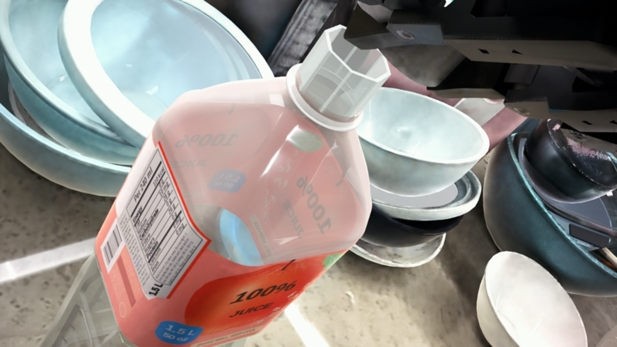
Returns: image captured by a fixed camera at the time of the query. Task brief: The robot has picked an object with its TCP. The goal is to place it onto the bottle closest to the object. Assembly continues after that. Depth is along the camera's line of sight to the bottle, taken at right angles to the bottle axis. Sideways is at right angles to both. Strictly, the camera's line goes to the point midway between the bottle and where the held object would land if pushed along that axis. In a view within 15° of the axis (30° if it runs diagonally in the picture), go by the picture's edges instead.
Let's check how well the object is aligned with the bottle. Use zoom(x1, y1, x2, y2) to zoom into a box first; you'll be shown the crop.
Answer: zoom(300, 0, 520, 220)
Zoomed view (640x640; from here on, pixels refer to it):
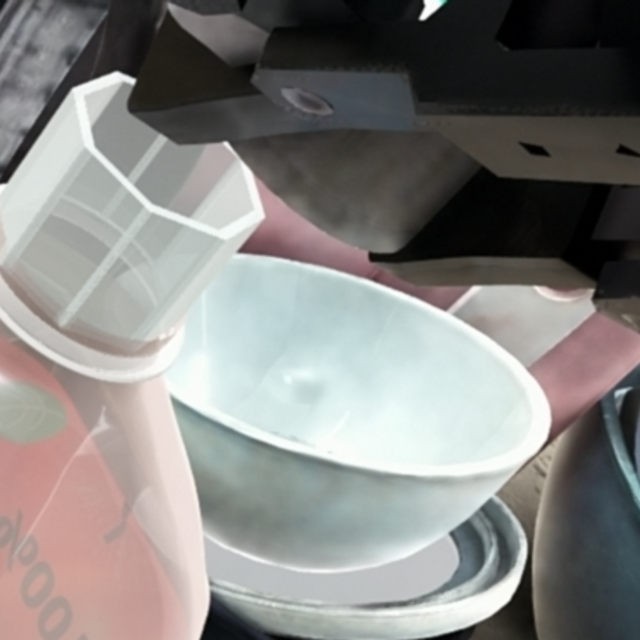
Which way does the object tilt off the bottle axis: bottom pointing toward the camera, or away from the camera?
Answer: Toward
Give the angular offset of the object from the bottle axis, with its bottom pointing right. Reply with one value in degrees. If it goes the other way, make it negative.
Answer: -3.0
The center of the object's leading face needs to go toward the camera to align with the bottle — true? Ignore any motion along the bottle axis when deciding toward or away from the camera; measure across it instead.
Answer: Yes
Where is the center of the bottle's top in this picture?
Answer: (170, 152)
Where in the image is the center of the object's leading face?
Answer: (305, 151)
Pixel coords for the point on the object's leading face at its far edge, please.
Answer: (333, 110)
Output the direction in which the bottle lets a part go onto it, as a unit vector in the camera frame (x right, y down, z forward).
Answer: [-0.50, 0.58, 0.64]
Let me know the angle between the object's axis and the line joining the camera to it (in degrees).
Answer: 68.6 degrees
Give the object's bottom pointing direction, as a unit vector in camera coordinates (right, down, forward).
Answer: [-0.56, 0.58, 0.59]
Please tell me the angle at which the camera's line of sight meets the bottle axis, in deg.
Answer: 62.3 degrees
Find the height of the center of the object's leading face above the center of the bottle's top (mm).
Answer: 7.0 mm
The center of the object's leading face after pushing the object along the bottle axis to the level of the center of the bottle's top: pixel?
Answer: (270, 192)
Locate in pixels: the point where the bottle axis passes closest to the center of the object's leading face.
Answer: (204, 108)
